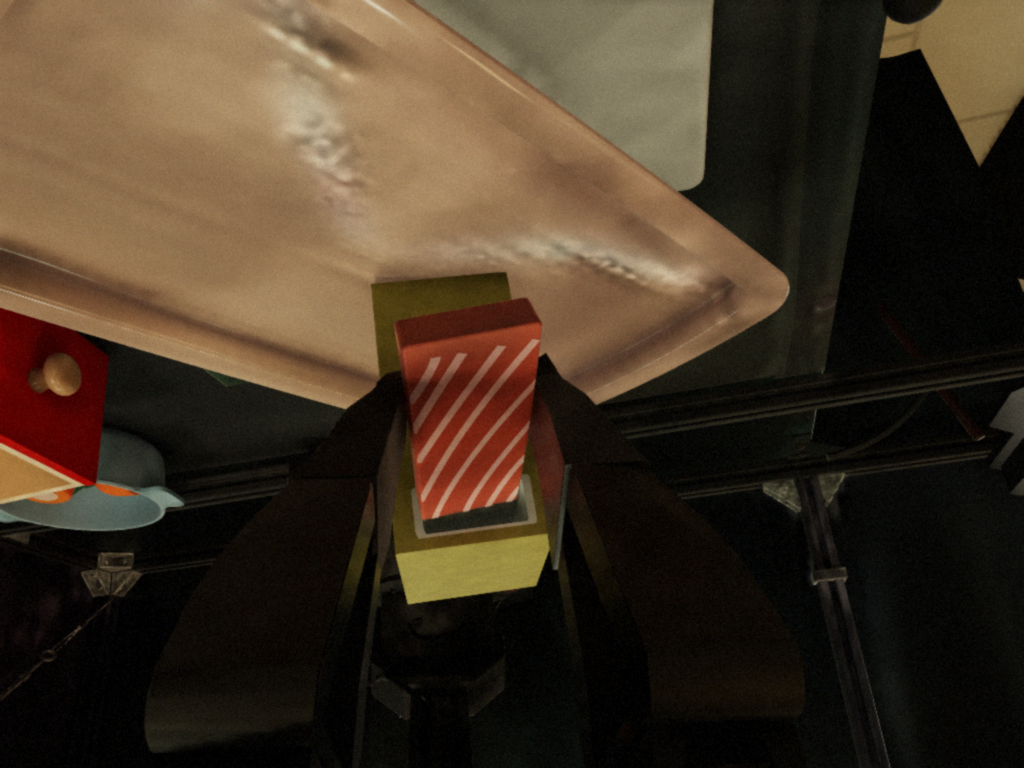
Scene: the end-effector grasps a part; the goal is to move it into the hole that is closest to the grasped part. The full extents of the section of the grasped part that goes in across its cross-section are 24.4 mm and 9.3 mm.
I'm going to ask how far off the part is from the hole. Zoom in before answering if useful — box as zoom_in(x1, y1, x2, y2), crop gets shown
zoom_in(300, 280, 620, 600)
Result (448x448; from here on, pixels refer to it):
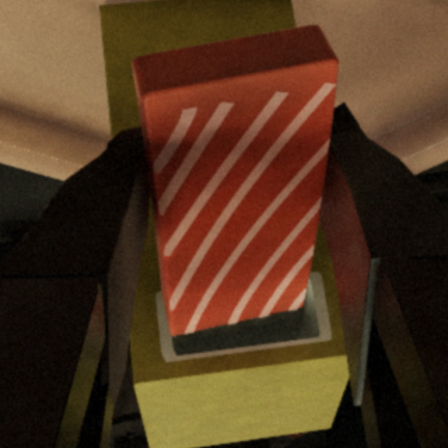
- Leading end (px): (232, 301)
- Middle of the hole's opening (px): (243, 315)
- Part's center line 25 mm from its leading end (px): (233, 243)
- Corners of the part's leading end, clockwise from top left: (161, 294), (292, 266), (304, 308), (170, 338)
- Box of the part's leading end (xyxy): [161, 266, 304, 338]
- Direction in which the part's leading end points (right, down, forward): [-0.05, 0.50, 0.87]
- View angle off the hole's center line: 19 degrees
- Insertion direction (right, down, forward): [-0.06, 0.46, 0.88]
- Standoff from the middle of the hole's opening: 3 mm
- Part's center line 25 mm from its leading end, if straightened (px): (234, 248)
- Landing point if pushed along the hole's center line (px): (232, 307)
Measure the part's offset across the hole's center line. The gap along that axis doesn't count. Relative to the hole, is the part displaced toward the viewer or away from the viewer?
Away from the viewer
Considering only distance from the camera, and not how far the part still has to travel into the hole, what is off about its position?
It is too far from the camera
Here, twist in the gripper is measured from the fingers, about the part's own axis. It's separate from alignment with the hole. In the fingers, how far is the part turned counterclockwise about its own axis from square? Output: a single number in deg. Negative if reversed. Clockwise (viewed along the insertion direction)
+12
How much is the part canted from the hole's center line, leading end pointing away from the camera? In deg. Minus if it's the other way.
-2
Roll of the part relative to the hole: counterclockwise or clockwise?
Counterclockwise
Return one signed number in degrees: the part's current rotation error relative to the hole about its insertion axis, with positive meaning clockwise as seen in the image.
-6
